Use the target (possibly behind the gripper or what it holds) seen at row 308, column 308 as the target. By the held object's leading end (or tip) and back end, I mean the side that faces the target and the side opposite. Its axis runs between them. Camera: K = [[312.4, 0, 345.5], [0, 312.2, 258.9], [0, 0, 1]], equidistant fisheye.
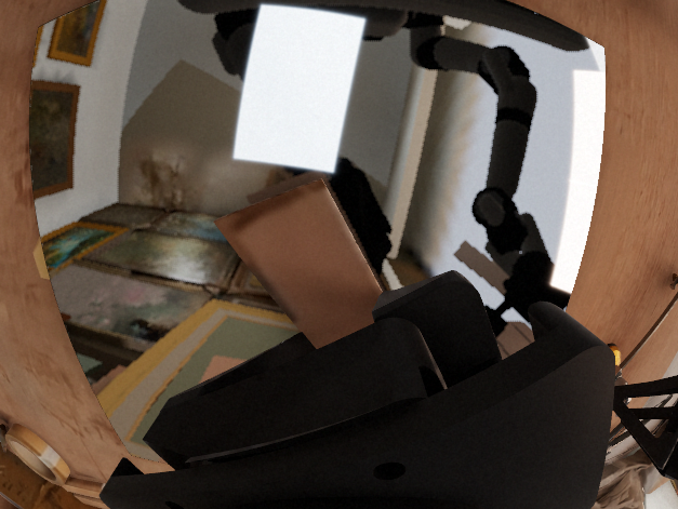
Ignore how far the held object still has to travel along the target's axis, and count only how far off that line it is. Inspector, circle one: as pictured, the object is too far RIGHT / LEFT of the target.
Right
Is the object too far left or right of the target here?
right
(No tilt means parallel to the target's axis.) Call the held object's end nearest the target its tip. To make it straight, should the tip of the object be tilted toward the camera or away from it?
The tip should be tilted 5° away from the camera.
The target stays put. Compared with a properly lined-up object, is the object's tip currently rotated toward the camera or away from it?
The tip is rotated 5° toward the camera.
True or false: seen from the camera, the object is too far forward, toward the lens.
True
